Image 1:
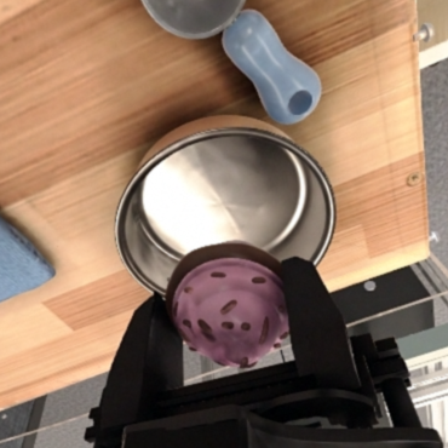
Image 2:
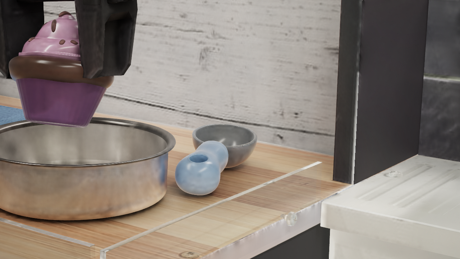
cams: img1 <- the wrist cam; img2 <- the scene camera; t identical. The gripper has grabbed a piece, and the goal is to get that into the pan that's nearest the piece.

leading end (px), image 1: [236, 269]
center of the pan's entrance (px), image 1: [230, 235]
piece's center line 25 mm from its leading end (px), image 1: [232, 301]
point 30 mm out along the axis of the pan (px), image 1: [239, 282]
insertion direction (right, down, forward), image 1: [-0.11, -0.64, 0.76]
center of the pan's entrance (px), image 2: [77, 141]
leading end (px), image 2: [56, 124]
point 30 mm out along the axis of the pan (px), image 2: [76, 81]
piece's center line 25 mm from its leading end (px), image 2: [62, 73]
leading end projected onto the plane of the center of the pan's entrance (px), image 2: [56, 144]
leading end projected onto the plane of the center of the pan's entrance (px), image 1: [233, 254]
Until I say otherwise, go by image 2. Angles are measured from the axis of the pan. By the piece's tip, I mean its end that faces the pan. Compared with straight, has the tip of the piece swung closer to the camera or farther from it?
closer
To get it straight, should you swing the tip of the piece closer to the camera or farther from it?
farther
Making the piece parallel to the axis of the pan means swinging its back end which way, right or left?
left
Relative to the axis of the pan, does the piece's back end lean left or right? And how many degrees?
7 deg right
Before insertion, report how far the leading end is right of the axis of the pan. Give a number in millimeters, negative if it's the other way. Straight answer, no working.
-10.1
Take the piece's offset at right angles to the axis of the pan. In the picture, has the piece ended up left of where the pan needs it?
Yes
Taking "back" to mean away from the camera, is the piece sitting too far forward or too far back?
too far forward
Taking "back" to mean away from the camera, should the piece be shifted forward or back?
back
